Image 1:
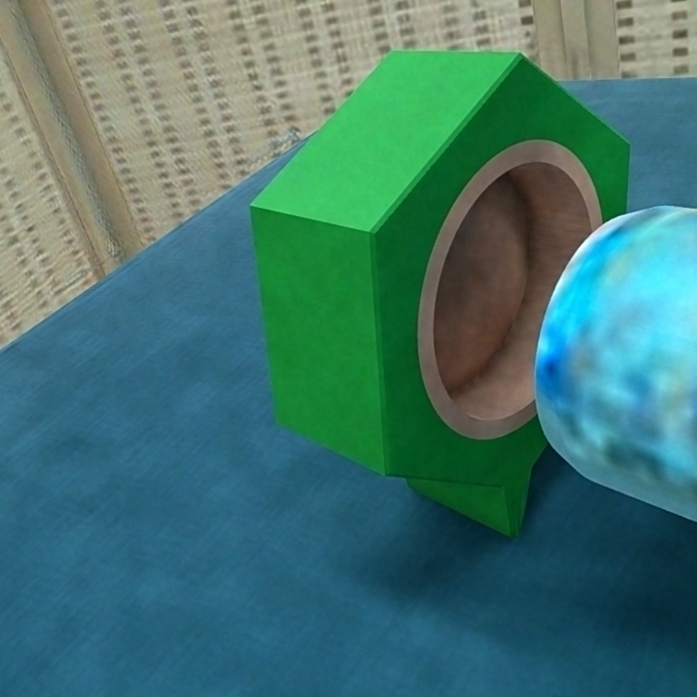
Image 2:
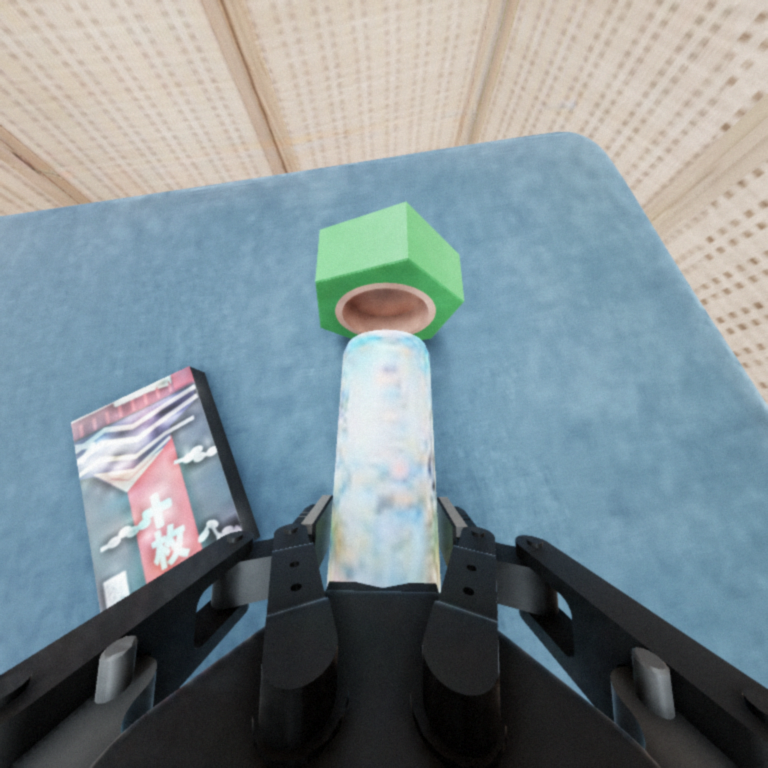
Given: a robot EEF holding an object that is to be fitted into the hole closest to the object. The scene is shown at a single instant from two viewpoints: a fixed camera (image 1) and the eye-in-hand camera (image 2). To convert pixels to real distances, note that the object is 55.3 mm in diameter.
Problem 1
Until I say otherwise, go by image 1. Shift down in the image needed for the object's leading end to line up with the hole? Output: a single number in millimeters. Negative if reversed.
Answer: -4

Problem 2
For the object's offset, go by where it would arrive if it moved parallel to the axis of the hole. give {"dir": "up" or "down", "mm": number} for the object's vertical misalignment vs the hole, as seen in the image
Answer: {"dir": "down", "mm": 4}

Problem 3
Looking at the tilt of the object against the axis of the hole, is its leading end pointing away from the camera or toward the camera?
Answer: Away

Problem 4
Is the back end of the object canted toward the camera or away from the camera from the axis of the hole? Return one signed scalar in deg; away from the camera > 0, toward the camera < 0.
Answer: -1.9

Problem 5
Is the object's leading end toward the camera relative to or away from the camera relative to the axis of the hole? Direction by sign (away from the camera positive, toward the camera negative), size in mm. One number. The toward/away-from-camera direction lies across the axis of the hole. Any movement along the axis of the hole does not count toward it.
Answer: 4

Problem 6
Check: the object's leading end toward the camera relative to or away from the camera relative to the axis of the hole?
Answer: Away

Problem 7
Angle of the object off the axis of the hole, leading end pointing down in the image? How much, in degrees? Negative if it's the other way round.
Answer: 0.9
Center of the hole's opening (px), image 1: [520, 295]
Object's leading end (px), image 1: [609, 340]
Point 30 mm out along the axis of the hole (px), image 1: [650, 327]
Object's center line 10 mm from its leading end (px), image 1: [655, 351]
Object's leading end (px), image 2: [386, 349]
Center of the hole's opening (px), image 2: [385, 316]
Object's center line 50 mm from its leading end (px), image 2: [385, 425]
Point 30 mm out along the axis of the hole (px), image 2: [385, 359]
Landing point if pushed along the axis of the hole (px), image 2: [386, 321]
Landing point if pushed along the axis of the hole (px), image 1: [525, 317]
